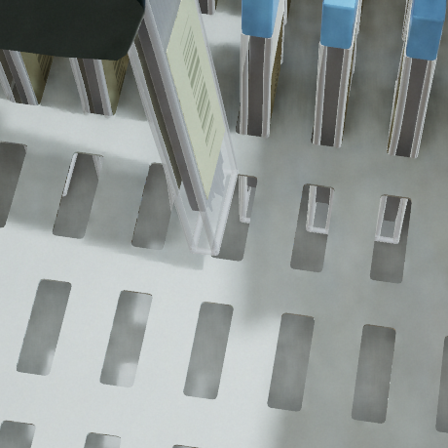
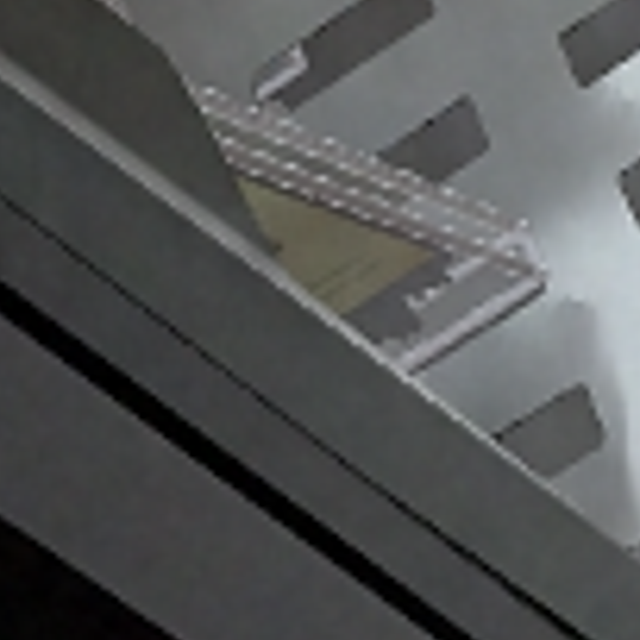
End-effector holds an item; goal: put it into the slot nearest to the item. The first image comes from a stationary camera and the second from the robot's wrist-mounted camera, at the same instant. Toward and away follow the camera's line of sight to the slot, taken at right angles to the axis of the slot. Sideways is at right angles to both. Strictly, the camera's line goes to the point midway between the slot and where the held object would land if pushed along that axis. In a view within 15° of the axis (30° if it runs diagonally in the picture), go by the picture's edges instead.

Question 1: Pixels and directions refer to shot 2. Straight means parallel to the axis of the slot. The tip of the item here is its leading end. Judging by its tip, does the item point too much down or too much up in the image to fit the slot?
up

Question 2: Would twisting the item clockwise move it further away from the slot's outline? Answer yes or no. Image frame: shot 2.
Yes

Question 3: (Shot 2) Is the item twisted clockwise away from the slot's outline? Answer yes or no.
Yes

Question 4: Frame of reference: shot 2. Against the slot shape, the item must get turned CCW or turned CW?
CCW

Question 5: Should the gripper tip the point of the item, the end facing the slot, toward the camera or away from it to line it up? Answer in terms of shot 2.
Toward the camera

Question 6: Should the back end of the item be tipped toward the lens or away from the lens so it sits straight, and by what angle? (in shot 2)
Away from the lens, 5°

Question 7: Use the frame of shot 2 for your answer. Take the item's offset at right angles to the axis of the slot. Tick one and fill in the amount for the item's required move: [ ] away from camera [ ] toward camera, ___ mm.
Away from camera, 3.8 mm
